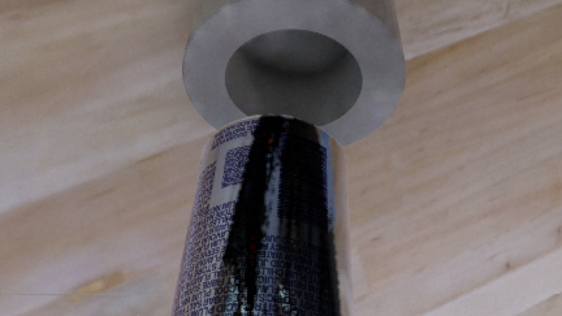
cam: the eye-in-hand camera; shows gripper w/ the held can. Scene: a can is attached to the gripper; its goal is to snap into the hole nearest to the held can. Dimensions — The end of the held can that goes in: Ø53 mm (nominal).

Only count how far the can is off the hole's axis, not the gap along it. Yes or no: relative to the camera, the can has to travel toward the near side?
Yes
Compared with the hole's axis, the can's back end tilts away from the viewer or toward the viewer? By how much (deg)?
Toward, 1°
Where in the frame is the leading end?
(274, 154)
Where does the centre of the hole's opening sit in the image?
(293, 83)
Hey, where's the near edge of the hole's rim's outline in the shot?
(297, 29)
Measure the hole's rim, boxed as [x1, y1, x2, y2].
[224, 29, 362, 129]
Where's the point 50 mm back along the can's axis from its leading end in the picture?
(265, 280)
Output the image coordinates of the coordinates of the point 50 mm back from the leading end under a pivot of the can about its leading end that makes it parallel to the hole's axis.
(265, 281)
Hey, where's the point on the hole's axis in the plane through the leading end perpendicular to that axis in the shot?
(290, 143)
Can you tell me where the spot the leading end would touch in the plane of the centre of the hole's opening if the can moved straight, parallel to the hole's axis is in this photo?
(278, 94)
